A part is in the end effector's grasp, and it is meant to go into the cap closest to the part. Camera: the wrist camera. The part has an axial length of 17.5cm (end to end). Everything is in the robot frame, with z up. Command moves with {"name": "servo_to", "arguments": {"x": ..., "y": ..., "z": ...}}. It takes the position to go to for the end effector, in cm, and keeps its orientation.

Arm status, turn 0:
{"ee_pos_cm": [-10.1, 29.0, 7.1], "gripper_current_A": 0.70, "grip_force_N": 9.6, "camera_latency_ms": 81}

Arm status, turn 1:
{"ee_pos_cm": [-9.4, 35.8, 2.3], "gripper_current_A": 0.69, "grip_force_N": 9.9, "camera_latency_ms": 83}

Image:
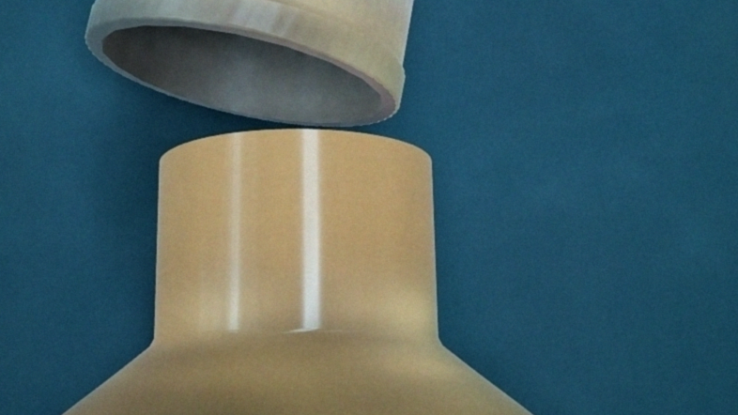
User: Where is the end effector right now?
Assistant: [-9.4, 35.8, 2.3]
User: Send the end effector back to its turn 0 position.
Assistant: {"name": "servo_to", "arguments": {"x": -10.1, "y": 29.0, "z": 7.1}}
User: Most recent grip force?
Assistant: 9.9 N
